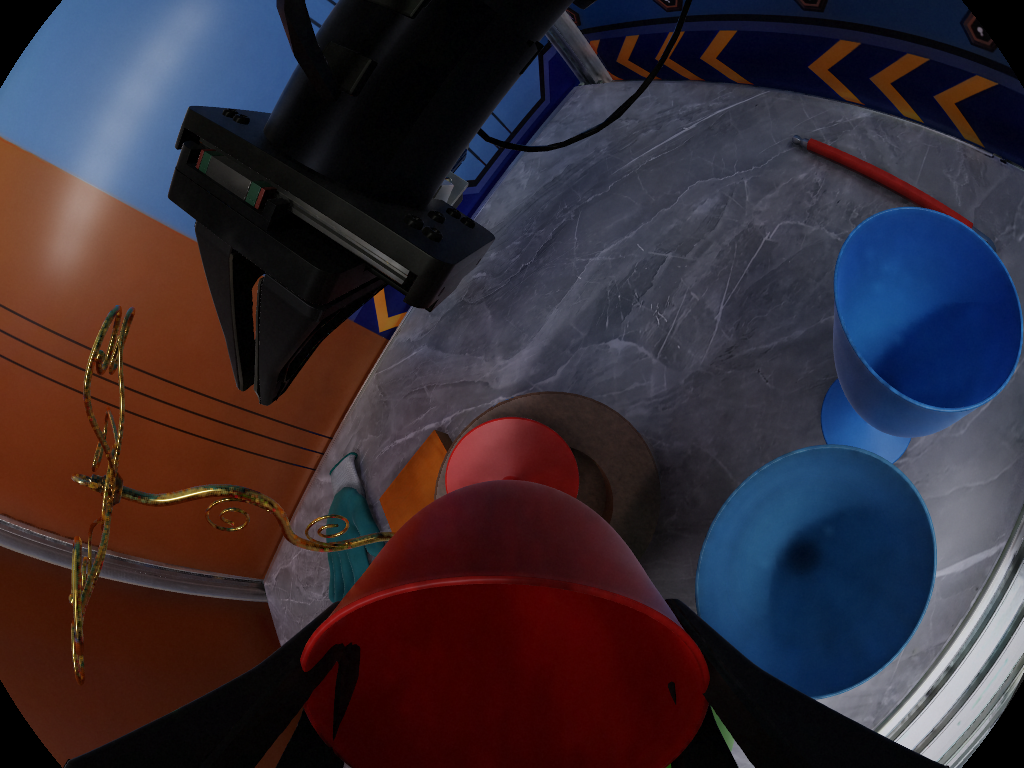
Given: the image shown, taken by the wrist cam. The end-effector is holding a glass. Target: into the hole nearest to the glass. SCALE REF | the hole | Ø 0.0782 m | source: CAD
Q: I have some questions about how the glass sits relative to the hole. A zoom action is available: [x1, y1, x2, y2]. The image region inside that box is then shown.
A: [280, 200, 820, 740]
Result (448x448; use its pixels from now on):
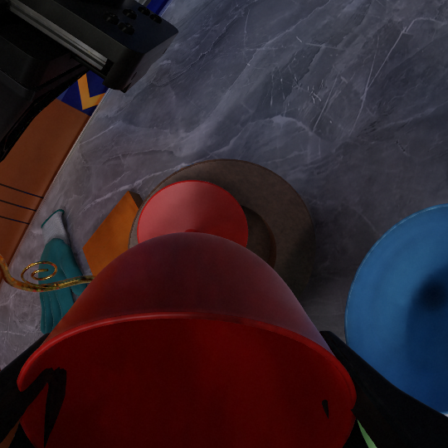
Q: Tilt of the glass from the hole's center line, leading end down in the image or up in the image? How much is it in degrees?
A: Up, 6 degrees
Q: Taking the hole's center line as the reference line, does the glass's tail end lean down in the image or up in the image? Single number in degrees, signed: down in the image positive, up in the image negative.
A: +6
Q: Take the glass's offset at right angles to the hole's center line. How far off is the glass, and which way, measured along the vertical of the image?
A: 20 mm toward the top
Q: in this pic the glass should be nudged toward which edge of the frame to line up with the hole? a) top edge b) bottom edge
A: b
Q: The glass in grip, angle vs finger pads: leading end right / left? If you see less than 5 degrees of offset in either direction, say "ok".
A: ok
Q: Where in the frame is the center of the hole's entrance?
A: [224, 255]
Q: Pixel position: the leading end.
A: [192, 234]
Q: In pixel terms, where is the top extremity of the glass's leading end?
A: [192, 179]
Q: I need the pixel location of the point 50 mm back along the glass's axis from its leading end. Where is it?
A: [191, 263]
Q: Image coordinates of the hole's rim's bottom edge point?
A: [223, 303]
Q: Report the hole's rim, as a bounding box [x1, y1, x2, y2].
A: [170, 202, 276, 303]
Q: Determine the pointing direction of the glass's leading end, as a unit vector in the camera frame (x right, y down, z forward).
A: [0.01, -0.08, 1.00]
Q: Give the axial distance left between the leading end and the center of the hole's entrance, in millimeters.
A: 15 mm
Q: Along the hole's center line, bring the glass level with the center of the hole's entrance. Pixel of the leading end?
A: [192, 229]
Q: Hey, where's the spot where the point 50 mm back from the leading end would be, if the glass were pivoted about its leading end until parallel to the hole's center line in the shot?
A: [192, 255]
